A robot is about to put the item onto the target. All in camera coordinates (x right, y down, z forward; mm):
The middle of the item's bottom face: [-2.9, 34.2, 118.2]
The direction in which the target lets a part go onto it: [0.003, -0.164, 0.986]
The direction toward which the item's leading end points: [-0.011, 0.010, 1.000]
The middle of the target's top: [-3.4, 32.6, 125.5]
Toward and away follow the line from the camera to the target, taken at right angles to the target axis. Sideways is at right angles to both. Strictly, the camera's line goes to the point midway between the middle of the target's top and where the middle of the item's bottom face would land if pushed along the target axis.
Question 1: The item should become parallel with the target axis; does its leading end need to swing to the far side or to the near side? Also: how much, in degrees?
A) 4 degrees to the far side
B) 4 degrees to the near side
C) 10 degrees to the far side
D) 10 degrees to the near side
D
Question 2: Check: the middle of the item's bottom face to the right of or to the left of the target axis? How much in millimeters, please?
right, 0.6 mm
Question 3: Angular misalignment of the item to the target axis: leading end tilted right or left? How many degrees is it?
0 degrees
